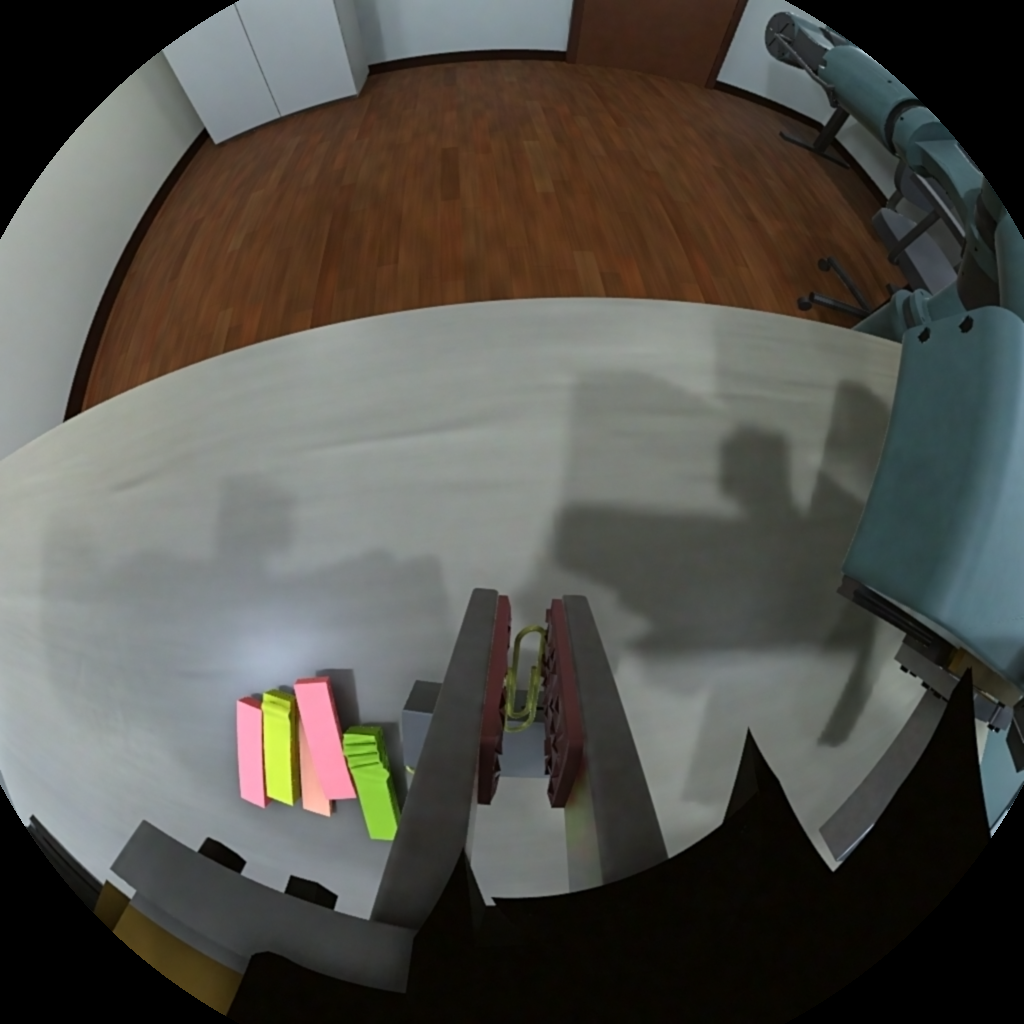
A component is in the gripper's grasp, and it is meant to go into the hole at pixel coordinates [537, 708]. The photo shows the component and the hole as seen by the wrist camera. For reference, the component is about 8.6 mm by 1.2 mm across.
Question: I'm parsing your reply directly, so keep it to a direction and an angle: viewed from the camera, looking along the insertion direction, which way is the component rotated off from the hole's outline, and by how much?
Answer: counterclockwise 21.8°
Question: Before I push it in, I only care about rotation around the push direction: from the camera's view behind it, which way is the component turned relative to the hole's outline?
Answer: Counterclockwise
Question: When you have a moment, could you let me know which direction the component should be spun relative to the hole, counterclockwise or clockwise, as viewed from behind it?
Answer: Clockwise
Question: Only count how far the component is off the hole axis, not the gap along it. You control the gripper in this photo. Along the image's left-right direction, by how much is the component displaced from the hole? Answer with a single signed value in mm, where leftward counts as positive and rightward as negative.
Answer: +4.6 mm
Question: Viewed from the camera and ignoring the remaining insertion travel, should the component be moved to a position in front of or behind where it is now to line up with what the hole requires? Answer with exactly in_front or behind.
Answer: behind
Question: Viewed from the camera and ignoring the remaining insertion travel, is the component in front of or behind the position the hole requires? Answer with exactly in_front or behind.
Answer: in_front
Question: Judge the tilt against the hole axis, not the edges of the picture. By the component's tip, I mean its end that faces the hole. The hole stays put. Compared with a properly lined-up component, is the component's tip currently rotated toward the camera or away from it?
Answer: The tip is rotated 14.3° away from the camera.
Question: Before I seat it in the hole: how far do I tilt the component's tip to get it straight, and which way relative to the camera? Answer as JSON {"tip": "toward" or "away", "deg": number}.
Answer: {"tip": "toward", "deg": 14.3}
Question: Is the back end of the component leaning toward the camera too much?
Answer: Yes
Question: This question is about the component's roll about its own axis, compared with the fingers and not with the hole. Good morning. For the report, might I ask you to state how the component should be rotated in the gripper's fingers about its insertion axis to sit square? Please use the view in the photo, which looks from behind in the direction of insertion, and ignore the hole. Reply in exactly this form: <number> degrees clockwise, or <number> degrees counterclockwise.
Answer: 23.4 degrees clockwise
